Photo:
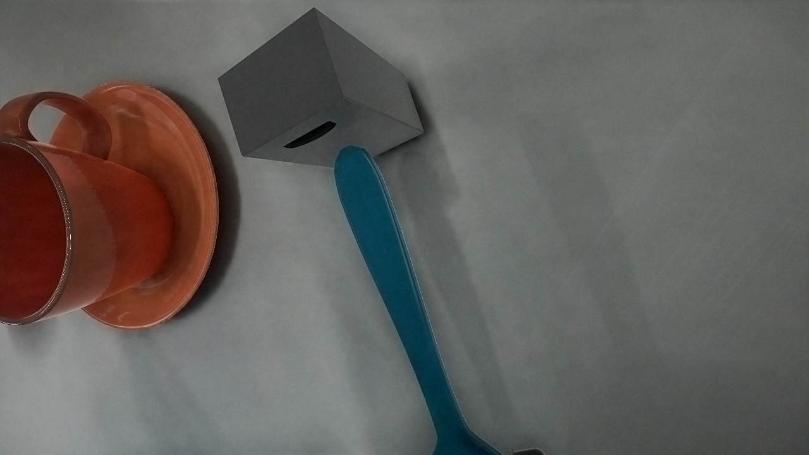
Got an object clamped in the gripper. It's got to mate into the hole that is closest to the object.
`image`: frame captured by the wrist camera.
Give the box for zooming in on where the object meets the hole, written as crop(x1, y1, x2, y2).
crop(210, 60, 520, 370)
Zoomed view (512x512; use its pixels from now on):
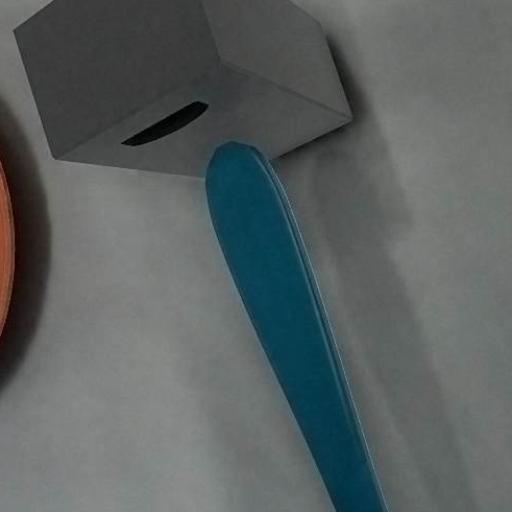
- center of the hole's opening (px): (168, 125)
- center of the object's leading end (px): (226, 145)
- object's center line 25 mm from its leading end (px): (288, 301)
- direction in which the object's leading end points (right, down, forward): [-0.37, -0.93, 0.04]
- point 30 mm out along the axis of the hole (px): (233, 324)
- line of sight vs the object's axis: 73 degrees
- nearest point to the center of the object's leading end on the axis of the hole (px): (177, 153)
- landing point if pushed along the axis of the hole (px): (217, 119)

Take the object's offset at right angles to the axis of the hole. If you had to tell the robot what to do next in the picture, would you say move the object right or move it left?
I'd say move it left.

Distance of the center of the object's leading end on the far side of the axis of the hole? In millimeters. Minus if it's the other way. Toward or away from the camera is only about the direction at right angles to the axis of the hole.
3.1

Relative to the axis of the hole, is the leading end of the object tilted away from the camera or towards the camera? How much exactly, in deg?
1 degree towards

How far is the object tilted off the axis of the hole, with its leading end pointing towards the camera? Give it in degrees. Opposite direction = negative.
1

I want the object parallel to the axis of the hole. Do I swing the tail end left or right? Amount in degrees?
3 degrees left
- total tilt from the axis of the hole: 4 degrees
